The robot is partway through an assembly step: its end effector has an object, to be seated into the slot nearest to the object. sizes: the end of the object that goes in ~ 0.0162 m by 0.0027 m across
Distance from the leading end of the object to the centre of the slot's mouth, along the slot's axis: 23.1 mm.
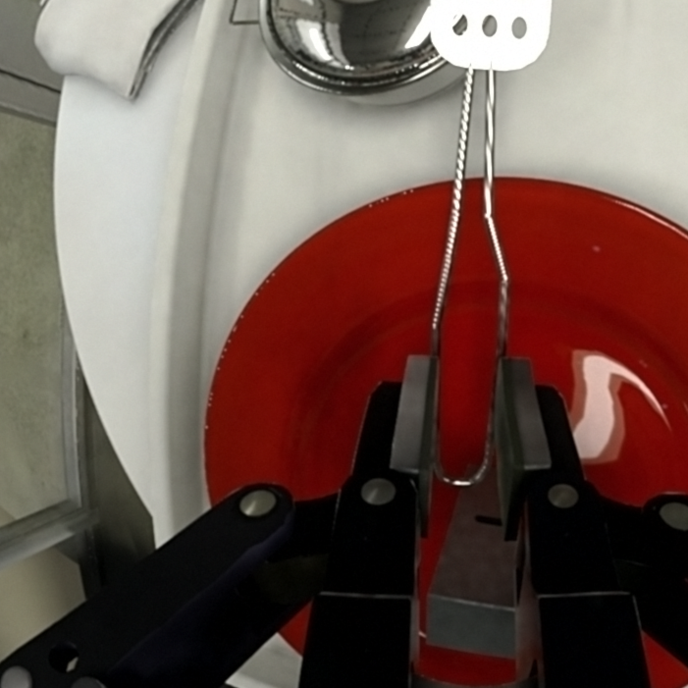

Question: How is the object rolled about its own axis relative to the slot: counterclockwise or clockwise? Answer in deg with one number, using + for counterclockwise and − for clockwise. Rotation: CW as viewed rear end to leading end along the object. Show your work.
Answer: Across its leading end, its midline runs from (441, 484) to (477, 486)
Matched to the slot, that would run from (441, 482) to (477, 488)
So it's rolled about 10° counterclockwise
So: 10
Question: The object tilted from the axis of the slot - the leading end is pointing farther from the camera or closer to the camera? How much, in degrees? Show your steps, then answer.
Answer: If it were straight, the object would be seen about 50° from end-on
It's seen about 51° from end-on
Its rear end leans 51 - 50 = 1° farther from the camera, so its leading end points closer to the camera
So: 1° closer
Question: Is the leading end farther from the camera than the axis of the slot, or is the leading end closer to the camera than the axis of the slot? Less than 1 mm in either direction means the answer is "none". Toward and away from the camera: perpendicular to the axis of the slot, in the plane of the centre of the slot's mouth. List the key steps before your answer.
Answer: Leading end at (459, 485), slot at (501, 522)
Gap along the axis ≈ 23.1 mm
Pushed straight in, it lands at (454, 543)
Its miss has a component of 26.1 px closer to the camera
Scale that way ≈ 2.32 px/mm
Offset = 26.1 / 2.32 = 11.3 mm
So: closer
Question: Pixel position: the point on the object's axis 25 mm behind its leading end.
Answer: (465, 405)
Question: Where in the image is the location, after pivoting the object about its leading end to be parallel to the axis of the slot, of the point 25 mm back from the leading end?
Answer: (465, 406)
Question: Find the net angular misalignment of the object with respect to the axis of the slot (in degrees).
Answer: 1
